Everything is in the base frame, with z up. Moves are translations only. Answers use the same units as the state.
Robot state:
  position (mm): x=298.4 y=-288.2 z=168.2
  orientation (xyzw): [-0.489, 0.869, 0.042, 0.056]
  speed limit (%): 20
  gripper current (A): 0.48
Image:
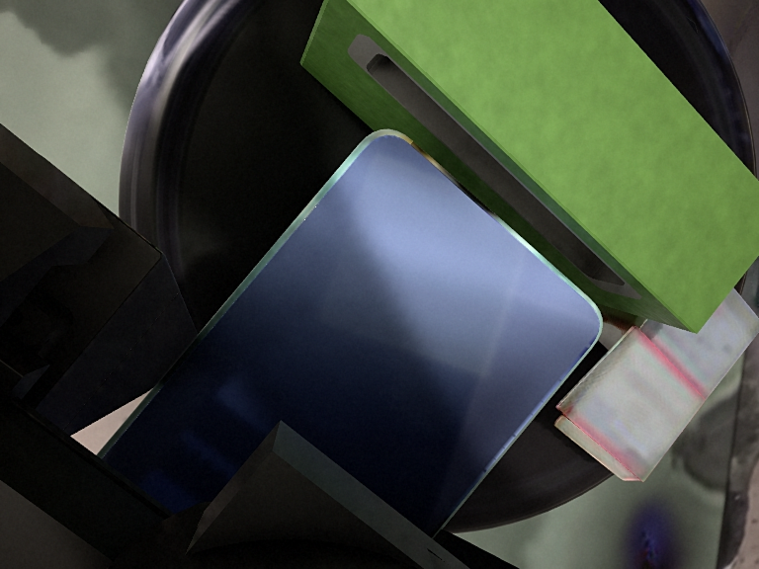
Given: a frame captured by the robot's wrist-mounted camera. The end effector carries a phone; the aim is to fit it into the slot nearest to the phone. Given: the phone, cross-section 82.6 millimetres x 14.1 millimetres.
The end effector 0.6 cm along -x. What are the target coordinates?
x=292.4 y=-288.2 z=168.2

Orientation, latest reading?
[-0.489, 0.869, 0.042, 0.056]
